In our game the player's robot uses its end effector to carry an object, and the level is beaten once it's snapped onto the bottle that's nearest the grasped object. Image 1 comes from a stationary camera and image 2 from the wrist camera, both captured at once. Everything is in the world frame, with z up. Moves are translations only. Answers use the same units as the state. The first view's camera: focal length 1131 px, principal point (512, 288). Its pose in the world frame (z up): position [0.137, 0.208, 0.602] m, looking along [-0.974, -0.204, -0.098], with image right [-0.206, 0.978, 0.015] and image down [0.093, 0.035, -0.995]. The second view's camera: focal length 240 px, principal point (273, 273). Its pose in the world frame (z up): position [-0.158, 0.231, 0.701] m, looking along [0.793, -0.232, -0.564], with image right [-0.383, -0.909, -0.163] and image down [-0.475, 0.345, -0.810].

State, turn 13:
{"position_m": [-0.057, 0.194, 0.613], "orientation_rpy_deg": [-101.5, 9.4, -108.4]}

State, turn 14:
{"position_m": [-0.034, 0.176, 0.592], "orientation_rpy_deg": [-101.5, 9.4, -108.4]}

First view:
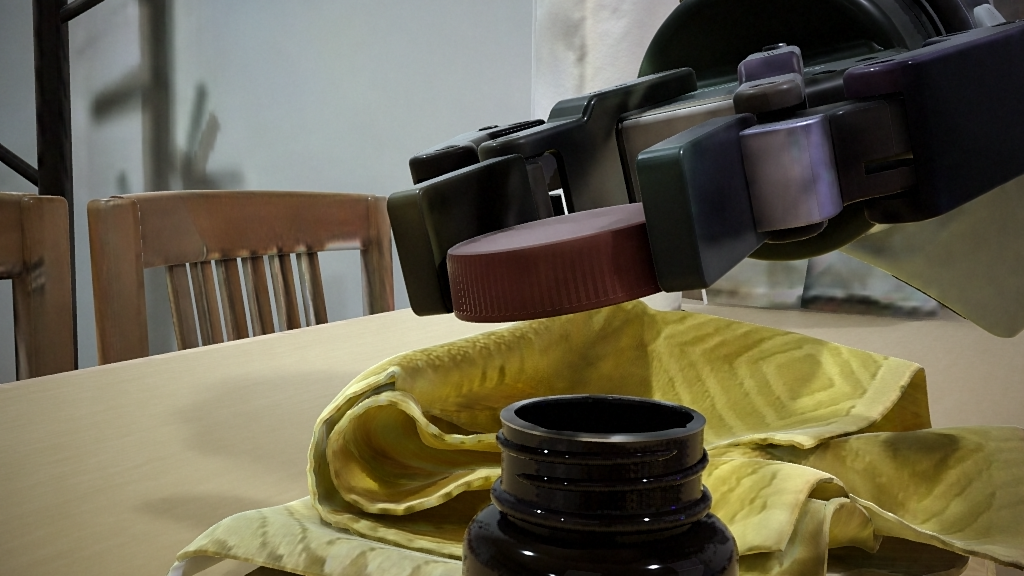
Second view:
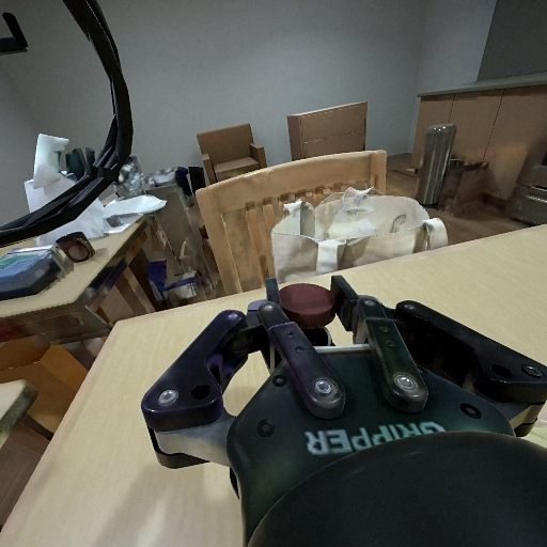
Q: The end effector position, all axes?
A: [-0.034, 0.176, 0.592]
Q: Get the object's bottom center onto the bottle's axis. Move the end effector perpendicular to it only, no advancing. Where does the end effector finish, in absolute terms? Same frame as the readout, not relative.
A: [-0.039, 0.180, 0.592]
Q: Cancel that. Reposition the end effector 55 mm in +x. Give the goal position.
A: [0.021, 0.176, 0.592]
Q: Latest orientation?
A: [-101.5, 9.4, -108.4]
